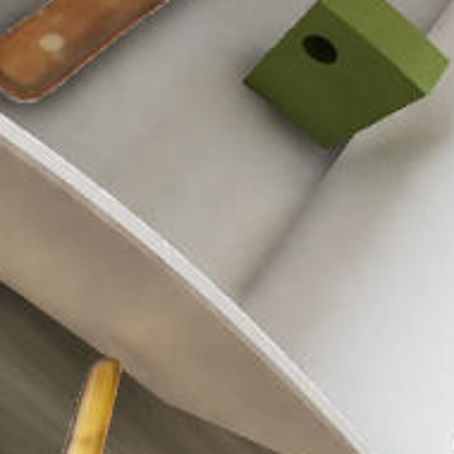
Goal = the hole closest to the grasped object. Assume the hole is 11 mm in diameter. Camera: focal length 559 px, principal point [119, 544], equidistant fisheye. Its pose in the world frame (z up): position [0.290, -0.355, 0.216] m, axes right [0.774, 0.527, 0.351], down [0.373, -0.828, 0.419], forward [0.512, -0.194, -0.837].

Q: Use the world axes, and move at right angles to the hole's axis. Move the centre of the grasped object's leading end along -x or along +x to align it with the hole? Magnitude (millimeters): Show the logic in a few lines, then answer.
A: Move right ≈ -3.7 mm, along [0.94, -0.03, 0.33]
Move to the far side ≈ 0.0 mm, along [0.33, -0.01, -0.94]
x: -3.7 × 0.94 + 0.0 × 0.33 = -3.5 mm
=> 3.5 mm -x
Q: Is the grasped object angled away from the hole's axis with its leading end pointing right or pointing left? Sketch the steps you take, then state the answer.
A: Leading end at [107, 358]
10 mm back along its center line: [96, 398]
If it were straight, that would be at [84, 393]
The difference has a component of 13.0 px right
At about 4.25 px/mm, that's 13.0 / 4.25 = 3.1 mm
Its rear end leans asin(3.1 / 10) = 18° that way, so its leading end points left
=> Left
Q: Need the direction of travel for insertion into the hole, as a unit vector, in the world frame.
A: [0.03, 1.00, 0.00]
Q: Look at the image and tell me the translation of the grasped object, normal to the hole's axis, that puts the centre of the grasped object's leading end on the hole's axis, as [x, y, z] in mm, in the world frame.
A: [-3.5, 0.1, -1.3]
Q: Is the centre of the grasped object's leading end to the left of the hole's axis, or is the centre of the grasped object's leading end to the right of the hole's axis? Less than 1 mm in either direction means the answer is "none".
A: Right
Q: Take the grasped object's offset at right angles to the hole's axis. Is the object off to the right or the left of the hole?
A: It's off to the right.
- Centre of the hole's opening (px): [320, 49]
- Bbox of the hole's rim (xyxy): [302, 35, 338, 64]
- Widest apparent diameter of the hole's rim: 39 px
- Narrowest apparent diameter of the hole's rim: 23 px
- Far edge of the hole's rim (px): [312, 58]
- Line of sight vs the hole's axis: 47 degrees
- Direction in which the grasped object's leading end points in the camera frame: [0.25, -0.96, -0.11]
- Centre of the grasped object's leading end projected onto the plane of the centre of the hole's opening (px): [330, 57]
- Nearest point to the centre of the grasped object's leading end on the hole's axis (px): [94, 349]
